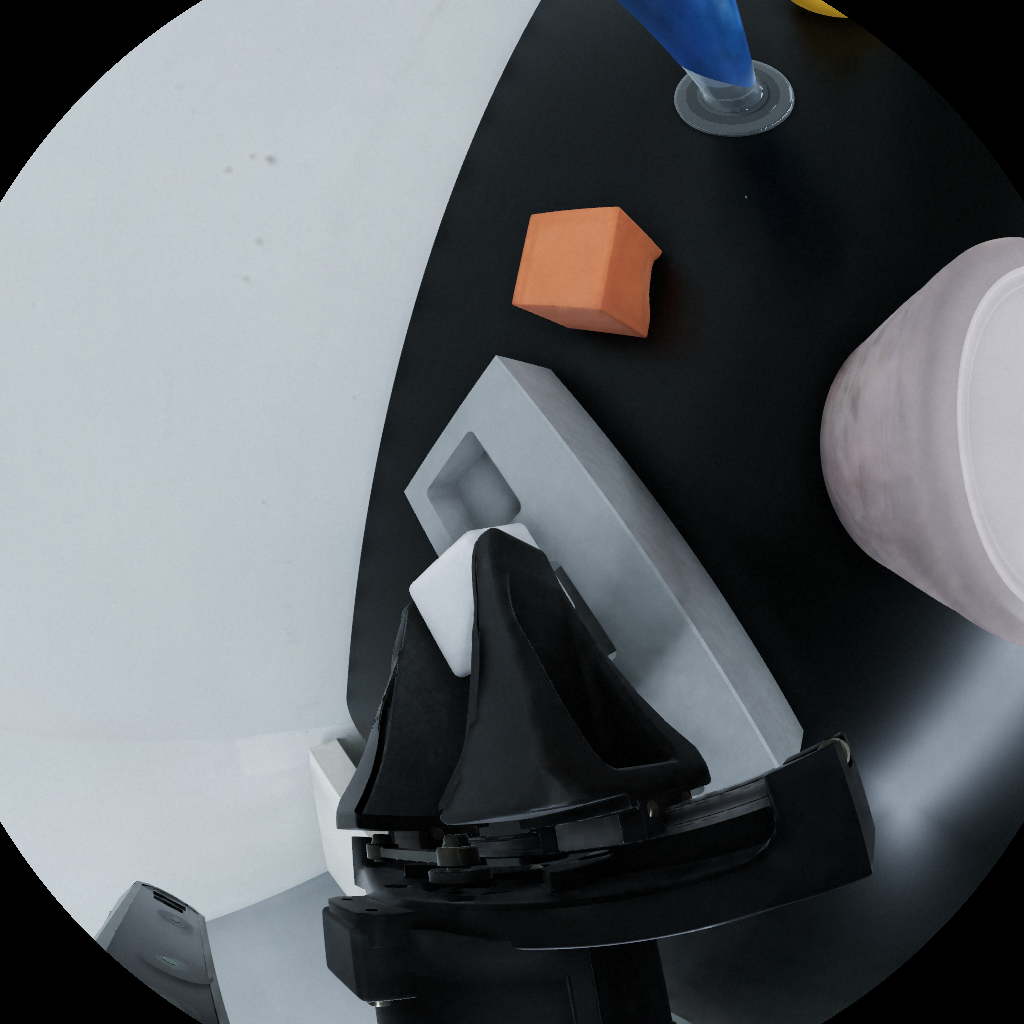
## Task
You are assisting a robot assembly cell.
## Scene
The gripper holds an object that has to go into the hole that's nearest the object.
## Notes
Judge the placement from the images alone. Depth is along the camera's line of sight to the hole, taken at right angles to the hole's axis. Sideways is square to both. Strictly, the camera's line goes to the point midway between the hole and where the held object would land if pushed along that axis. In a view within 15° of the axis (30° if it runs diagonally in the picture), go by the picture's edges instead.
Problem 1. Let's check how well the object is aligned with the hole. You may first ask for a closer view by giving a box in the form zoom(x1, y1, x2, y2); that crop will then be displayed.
zoom(380, 420, 720, 760)
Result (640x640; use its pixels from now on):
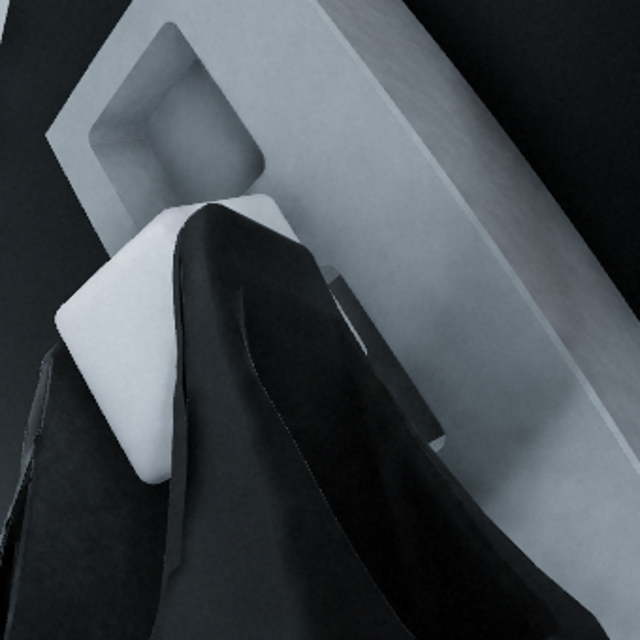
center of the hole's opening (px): x=320, y=398
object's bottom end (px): x=257, y=320
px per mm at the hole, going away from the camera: 4.2
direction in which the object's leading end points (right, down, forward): [0.58, -0.06, 0.81]
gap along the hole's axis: 7.5 mm
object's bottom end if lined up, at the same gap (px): x=294, y=412
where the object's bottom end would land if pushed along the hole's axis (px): x=284, y=309

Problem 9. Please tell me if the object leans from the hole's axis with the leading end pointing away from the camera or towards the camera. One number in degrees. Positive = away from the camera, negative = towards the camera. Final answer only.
6

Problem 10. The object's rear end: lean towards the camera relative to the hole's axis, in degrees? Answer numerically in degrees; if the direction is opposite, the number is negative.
6

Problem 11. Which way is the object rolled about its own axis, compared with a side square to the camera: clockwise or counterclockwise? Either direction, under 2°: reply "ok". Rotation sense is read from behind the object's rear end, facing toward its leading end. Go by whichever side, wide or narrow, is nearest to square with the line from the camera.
counterclockwise
